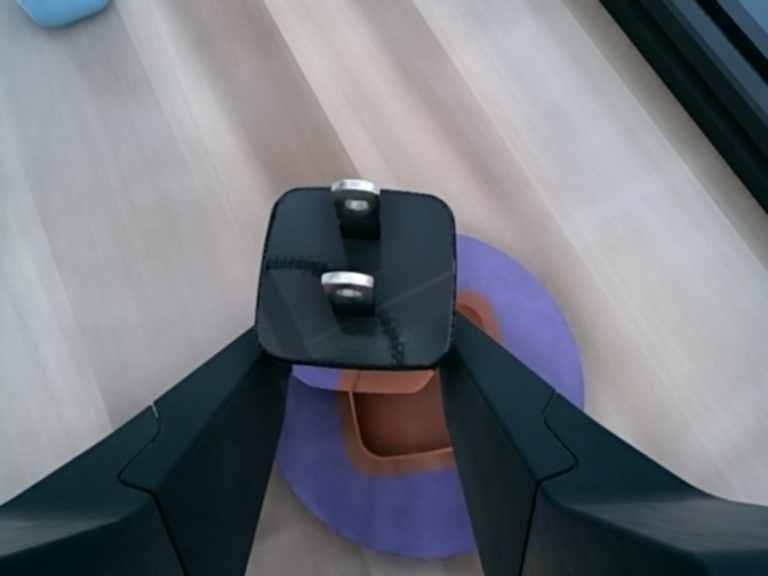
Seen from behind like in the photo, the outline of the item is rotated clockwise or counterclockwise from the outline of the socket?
clockwise

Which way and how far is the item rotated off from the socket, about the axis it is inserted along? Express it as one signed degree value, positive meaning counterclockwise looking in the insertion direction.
-13°

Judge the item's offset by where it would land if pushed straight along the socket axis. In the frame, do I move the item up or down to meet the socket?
down

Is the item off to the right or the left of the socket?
It's off to the left.

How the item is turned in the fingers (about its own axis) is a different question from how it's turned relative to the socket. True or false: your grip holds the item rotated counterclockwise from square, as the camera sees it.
False

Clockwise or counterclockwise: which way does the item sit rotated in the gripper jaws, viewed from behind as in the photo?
Clockwise
